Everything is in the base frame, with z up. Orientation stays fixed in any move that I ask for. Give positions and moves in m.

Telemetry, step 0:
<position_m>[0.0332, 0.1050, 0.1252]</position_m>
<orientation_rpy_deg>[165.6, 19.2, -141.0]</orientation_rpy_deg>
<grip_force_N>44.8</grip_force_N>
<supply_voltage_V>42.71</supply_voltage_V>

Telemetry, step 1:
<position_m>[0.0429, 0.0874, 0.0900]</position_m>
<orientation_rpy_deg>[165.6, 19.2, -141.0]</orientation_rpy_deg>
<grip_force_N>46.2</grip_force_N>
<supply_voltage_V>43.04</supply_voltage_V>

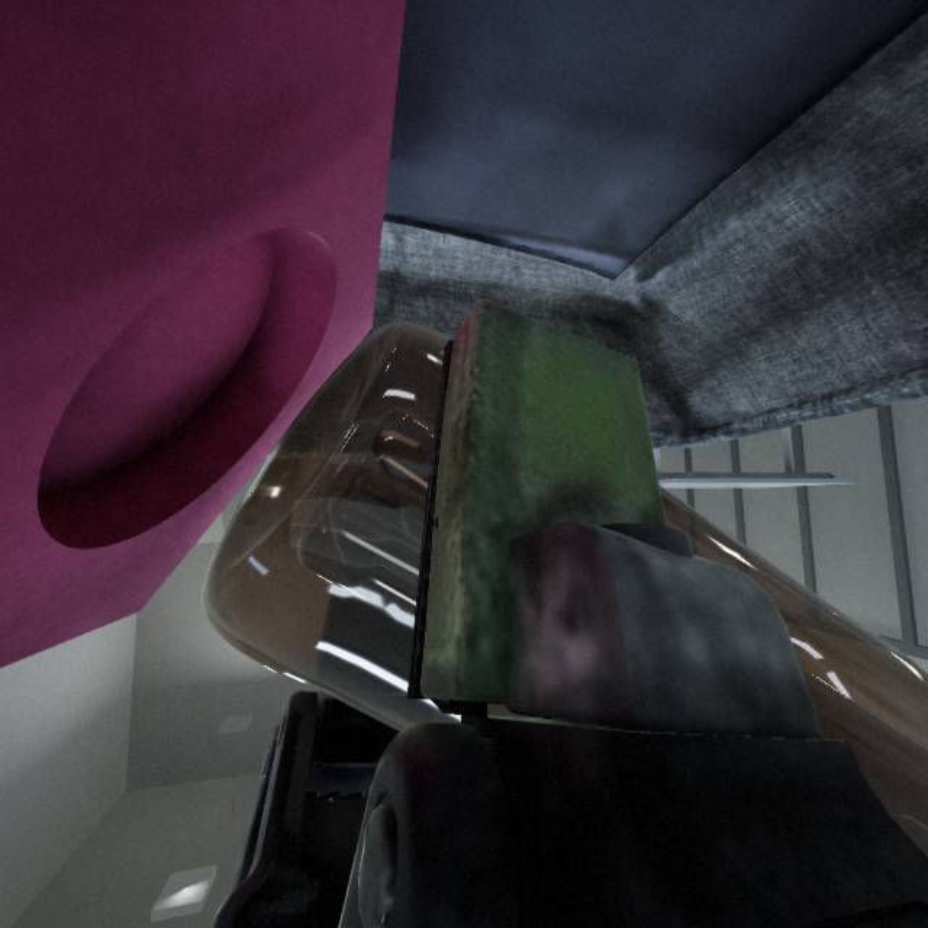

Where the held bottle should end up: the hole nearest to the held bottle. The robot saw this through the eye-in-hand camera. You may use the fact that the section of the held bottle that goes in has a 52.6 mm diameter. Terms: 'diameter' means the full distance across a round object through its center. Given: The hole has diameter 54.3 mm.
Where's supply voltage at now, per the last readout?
43.04 V
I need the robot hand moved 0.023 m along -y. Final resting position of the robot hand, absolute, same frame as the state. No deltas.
[0.0429, 0.0644, 0.0900]
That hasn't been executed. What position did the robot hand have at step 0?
[0.0332, 0.1050, 0.1252]
